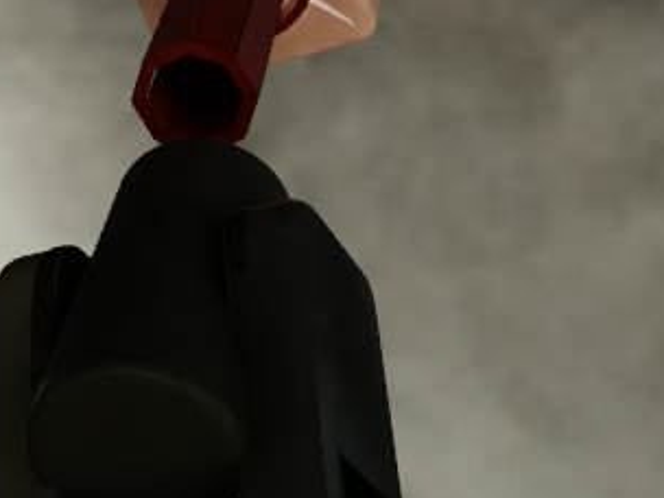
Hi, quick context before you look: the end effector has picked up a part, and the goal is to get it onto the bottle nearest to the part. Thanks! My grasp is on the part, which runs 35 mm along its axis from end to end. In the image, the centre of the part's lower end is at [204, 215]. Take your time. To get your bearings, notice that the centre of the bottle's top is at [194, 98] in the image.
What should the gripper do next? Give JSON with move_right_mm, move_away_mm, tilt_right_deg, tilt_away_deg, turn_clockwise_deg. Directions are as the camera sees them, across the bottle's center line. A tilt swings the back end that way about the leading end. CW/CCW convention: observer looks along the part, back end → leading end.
{"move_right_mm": -4.2, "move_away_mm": -5.9, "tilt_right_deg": 0, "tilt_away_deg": 1, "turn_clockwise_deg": 0}

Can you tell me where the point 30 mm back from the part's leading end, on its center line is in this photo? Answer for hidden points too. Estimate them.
[146, 419]

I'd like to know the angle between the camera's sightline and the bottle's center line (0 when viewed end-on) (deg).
29°

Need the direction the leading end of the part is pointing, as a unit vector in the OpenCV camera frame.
[0.18, -0.44, 0.88]

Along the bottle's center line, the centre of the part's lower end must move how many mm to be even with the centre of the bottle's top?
10.5 mm

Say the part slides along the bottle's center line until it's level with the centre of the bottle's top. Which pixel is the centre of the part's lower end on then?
[219, 160]

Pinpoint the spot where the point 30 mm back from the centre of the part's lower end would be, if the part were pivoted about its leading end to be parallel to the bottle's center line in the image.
[146, 424]

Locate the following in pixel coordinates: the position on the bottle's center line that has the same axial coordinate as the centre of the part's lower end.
[177, 151]

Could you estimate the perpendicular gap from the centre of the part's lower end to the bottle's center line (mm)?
7.2 mm
